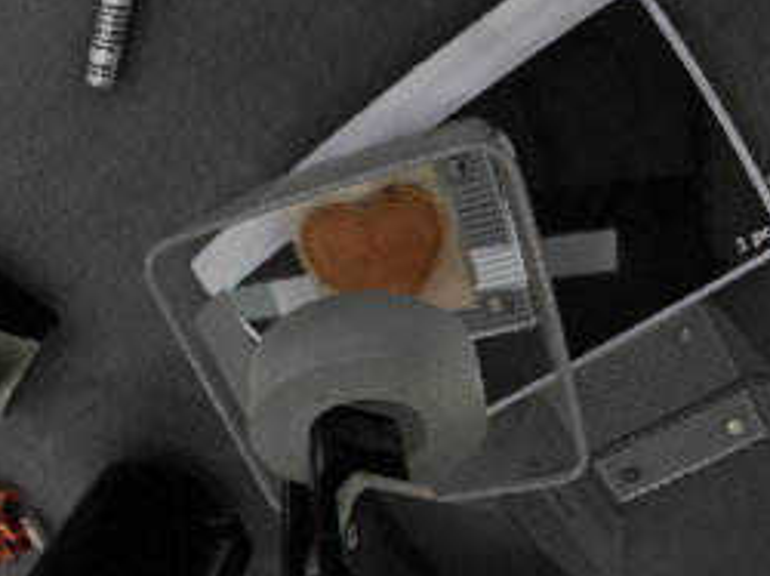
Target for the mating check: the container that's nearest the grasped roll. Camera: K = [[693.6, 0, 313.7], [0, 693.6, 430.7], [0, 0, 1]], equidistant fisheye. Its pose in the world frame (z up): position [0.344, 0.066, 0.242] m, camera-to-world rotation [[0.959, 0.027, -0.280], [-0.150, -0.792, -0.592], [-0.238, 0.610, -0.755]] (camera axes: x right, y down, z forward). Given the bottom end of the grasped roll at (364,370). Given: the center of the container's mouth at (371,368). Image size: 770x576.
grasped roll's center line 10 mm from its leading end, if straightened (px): (356,394)

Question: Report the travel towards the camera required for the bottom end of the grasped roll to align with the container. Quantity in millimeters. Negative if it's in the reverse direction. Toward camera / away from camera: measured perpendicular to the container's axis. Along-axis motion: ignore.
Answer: -7

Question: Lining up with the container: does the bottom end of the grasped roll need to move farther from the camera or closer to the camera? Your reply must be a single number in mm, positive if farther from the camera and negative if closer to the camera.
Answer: +7
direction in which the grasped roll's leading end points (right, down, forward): [-0.01, -0.83, 0.56]

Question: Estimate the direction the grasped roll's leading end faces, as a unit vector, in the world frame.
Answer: [-0.19, 0.32, -0.93]

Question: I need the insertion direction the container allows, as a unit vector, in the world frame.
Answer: [0.00, 0.00, -1.00]
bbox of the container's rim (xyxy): [139, 143, 585, 519]

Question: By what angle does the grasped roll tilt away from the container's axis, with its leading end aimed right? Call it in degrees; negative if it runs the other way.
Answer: -17.0

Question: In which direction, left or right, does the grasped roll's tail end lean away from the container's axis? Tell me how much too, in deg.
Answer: 17.0° right

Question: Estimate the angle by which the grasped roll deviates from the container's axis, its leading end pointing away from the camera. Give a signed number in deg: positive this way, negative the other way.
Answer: -14.0
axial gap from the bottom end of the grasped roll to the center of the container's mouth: 12 mm
